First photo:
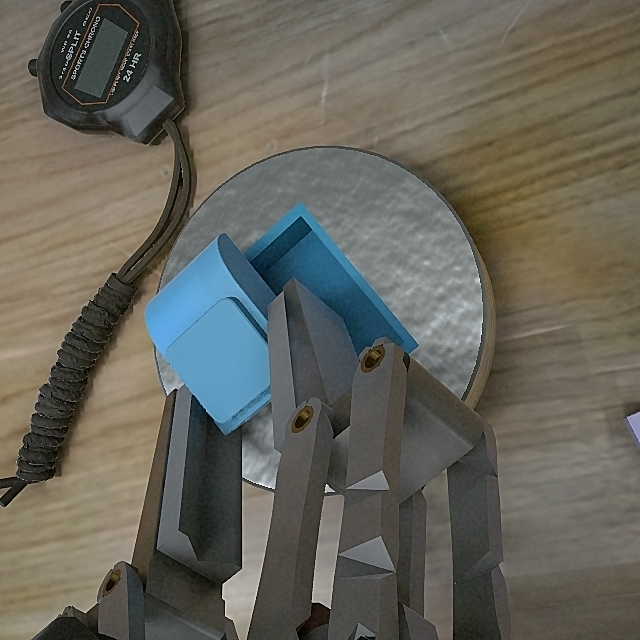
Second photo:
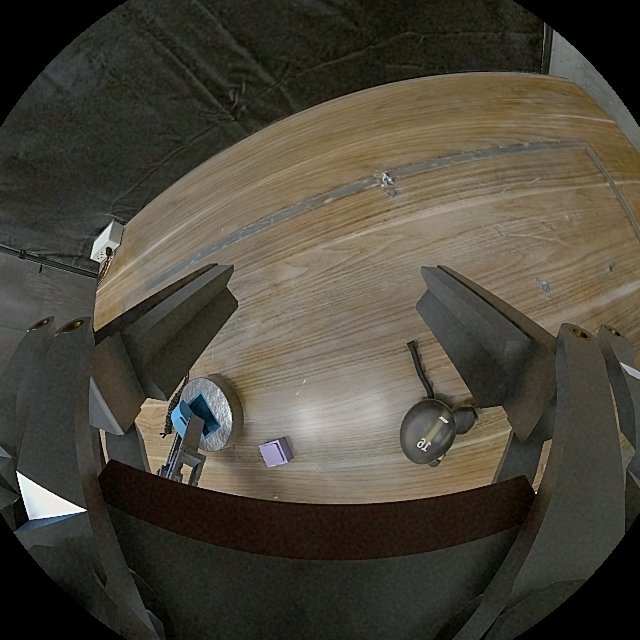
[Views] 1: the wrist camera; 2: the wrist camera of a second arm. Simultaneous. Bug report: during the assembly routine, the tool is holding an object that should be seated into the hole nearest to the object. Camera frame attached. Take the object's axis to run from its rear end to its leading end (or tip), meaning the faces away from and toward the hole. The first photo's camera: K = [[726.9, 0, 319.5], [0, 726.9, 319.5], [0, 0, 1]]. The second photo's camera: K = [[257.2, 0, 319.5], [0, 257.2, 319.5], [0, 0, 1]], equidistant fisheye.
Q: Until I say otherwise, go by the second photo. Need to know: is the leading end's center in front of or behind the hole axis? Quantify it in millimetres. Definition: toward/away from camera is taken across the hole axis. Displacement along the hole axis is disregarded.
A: 18 mm behind

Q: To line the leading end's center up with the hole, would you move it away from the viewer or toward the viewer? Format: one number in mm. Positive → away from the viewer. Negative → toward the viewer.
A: -18

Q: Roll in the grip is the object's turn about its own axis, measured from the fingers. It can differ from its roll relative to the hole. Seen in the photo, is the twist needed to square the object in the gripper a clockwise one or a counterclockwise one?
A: It's a counterclockwise twist.

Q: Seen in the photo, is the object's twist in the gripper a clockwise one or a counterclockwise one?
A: It's a clockwise twist.

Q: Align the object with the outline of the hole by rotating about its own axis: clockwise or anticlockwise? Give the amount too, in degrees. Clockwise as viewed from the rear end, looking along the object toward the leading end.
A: 2° anticlockwise

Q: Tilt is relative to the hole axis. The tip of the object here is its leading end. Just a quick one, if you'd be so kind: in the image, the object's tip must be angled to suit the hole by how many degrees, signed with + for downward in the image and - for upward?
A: +16°

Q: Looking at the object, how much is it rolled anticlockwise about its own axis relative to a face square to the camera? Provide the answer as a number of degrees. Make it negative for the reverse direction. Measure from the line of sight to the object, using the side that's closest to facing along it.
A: 9
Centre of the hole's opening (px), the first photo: (306, 315)
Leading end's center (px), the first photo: (238, 326)
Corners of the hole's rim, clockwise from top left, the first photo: (217, 291), (300, 215), (404, 341), (311, 420)
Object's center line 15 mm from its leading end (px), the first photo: (217, 334)
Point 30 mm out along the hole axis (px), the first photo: (268, 299)
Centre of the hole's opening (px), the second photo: (202, 415)
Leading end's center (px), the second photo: (188, 417)
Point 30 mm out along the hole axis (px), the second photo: (187, 417)
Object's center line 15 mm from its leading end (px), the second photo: (181, 421)
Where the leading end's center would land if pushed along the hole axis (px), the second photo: (194, 416)
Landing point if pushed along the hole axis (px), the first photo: (255, 331)

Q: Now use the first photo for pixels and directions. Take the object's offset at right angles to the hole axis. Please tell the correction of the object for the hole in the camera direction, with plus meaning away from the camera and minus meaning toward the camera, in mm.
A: -15 mm

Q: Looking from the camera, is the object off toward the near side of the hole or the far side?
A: Far side
